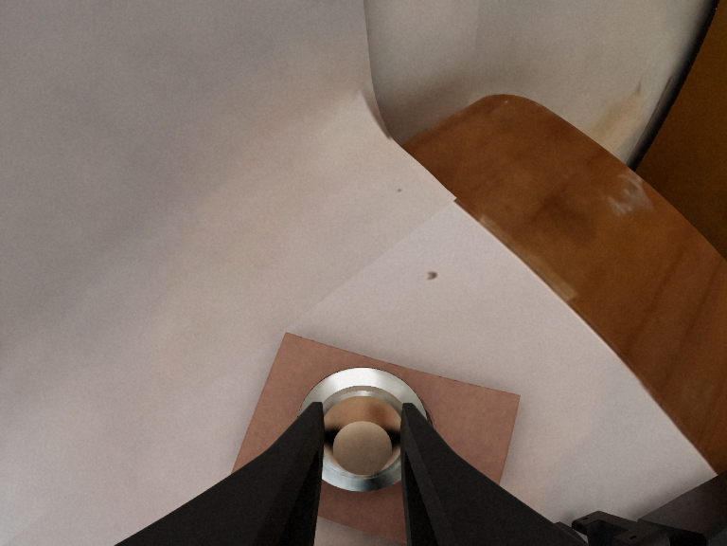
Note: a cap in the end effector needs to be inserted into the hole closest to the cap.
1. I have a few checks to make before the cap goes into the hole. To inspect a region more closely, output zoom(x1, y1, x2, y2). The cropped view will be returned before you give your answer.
zoom(290, 320, 490, 520)
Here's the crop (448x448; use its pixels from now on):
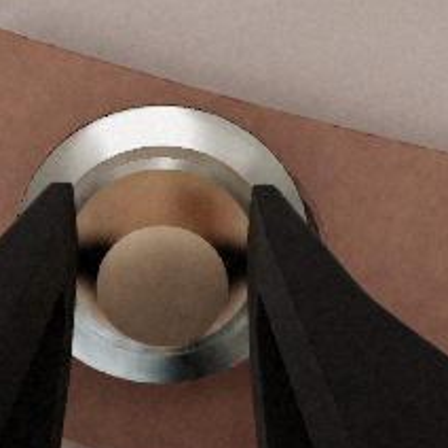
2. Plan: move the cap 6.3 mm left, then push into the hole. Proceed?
Not yet. That move goes the wrong way. Tilt the cap's tail end 6° left and 19° up in the image, pivoting on its leading end. Move the cap 6.3 mm right. Then slide it straight in.
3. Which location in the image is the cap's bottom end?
(161, 247)
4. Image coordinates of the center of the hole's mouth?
(211, 255)
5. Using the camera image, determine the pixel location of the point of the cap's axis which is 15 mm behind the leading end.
(162, 276)
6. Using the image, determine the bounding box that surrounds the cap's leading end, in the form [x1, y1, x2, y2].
[15, 103, 307, 377]
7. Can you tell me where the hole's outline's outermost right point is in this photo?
(328, 251)
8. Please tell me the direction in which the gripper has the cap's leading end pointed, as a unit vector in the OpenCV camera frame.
[-0.01, 0.16, 0.99]
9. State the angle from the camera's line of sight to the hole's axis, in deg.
3
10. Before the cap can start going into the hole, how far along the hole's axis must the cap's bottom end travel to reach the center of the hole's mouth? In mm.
Hard to tell when looking along the axis: probably 33 to 51 mm. A look from the side would settle it.
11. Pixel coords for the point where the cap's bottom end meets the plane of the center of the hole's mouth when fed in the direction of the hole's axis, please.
(180, 258)
